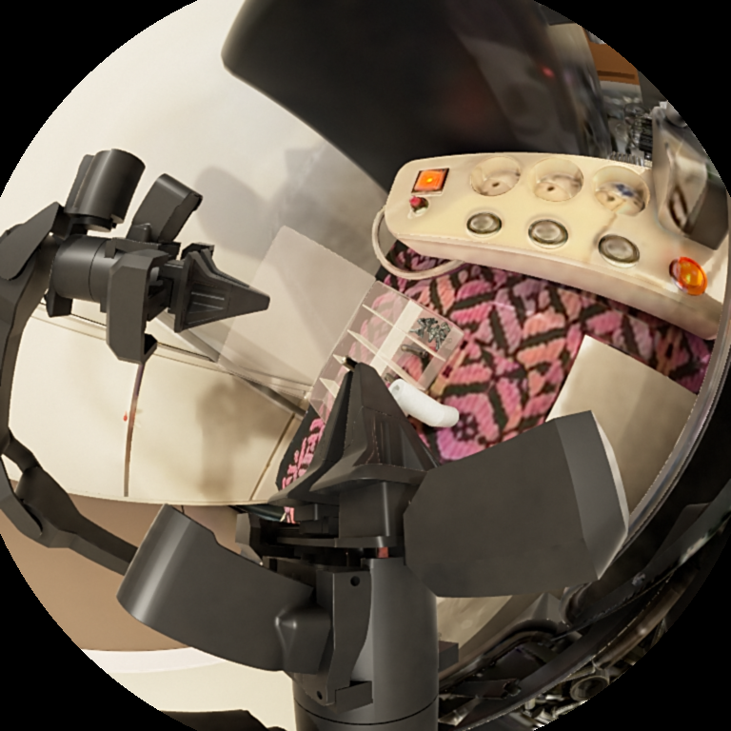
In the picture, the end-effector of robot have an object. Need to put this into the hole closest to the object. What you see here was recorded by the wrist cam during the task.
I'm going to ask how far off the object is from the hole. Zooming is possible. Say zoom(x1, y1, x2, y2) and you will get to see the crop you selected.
zoom(320, 330, 420, 430)
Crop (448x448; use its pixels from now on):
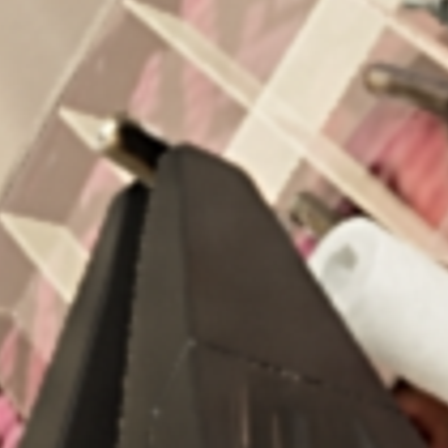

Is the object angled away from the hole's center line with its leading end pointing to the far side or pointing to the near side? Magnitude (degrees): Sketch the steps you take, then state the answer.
Leading end at [277, 236]
20 mm back along its center line: [148, 155]
If it were straight, that would be at [148, 158]
The difference has a component of 0.7 px to the far side
At about 3.04 px/mm, that's 0.7 / 3.04 = 0.2 mm
Its tail end leans asin(0.2 / 20) = 1° that way, so its leading end points to the near side
Answer: 1° to the near side
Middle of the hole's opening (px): [337, 271]
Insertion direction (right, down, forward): [0.78, 0.48, 0.39]
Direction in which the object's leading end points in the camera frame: [0.78, 0.50, 0.38]
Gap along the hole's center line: 12.1 mm
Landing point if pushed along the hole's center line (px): [348, 278]
